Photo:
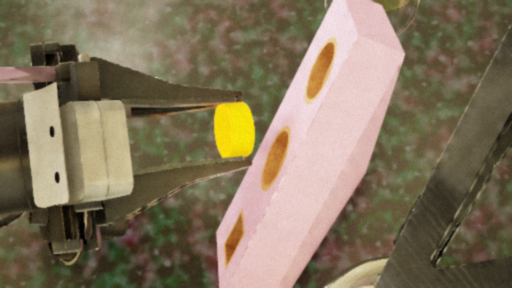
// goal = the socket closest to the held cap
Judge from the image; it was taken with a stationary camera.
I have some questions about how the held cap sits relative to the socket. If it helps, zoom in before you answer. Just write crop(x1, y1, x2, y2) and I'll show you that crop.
crop(190, 50, 360, 220)
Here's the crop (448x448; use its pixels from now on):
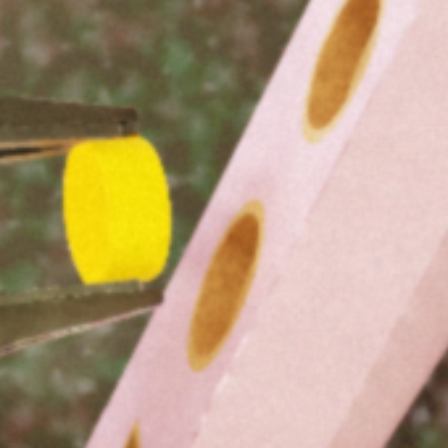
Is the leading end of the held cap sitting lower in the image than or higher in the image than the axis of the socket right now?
higher
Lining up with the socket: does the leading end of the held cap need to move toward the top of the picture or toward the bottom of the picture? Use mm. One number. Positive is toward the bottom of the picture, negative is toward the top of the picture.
+8.9
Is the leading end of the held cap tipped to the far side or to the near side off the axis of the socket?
far side
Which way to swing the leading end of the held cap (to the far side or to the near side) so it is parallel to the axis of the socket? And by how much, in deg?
8° to the near side
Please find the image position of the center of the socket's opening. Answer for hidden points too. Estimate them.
(225, 285)
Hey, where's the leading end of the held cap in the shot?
(147, 208)
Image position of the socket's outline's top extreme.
(252, 212)
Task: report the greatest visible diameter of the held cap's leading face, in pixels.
145
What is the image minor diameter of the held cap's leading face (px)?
49
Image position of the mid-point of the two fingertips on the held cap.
(139, 209)
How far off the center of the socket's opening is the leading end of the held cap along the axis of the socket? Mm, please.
20.1 mm
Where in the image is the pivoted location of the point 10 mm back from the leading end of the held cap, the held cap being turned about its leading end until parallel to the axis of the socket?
(100, 190)
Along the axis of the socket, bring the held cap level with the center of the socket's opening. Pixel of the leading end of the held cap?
(239, 242)
